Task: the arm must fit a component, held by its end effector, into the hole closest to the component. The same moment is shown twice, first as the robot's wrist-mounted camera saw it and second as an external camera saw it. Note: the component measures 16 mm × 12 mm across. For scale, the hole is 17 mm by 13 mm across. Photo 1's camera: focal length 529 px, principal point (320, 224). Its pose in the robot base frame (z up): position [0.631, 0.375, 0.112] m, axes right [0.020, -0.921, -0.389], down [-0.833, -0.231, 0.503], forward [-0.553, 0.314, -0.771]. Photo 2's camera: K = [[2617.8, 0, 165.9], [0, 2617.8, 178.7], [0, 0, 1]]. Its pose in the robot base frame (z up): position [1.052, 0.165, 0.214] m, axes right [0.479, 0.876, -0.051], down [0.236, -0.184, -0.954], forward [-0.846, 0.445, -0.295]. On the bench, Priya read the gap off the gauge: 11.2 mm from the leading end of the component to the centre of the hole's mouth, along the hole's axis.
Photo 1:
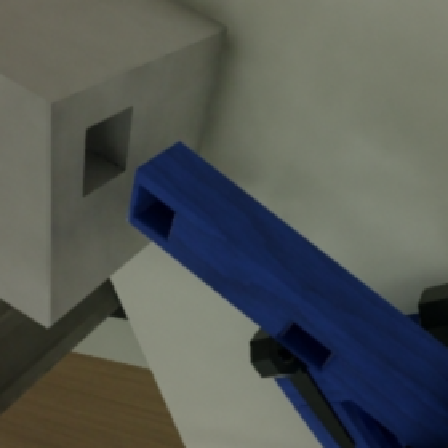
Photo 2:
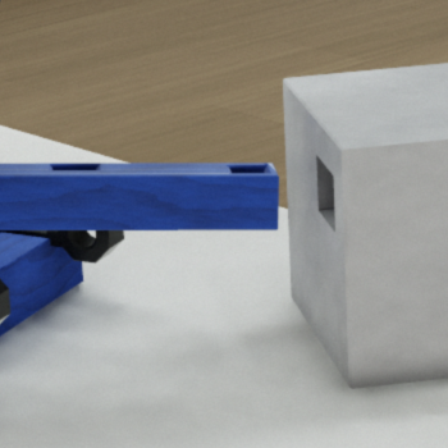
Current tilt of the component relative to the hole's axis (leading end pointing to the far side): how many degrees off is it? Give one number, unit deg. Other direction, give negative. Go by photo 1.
-2.4

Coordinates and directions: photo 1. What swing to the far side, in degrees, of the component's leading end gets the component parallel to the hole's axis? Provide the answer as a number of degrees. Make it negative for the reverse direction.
2.4

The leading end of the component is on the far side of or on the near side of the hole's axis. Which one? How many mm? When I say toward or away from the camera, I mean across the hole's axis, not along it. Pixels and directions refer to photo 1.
Near side, 0.1 mm

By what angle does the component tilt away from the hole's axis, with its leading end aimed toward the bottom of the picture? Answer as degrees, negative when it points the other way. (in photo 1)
-7.6

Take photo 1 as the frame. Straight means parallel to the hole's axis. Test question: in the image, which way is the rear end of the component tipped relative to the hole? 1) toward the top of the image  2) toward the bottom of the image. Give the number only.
2

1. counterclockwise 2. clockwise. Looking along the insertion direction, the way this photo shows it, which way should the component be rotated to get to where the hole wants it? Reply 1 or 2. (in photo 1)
2

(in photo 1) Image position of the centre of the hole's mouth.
(107, 151)

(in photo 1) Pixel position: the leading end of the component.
(152, 180)

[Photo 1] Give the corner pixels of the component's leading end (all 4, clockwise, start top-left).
(135, 168), (179, 139), (166, 191), (125, 220)

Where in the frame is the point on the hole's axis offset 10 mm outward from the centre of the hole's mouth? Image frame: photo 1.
(148, 175)

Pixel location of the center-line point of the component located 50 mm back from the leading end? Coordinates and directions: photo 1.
(352, 338)

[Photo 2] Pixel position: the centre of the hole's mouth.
(325, 193)

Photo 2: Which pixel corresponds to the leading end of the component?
(275, 196)

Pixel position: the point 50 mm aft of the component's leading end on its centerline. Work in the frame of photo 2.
(47, 196)

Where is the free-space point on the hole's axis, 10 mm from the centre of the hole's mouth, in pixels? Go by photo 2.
(281, 197)

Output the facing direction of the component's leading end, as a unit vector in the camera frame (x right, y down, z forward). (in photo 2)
[1.00, 0.00, 0.04]

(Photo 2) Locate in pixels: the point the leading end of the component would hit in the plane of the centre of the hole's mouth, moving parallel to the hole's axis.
(325, 191)

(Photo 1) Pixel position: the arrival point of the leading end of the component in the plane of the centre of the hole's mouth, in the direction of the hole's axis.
(106, 153)

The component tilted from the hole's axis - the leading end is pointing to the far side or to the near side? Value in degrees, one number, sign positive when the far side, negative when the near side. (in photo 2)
-5.7

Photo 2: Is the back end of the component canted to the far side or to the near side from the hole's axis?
Far side
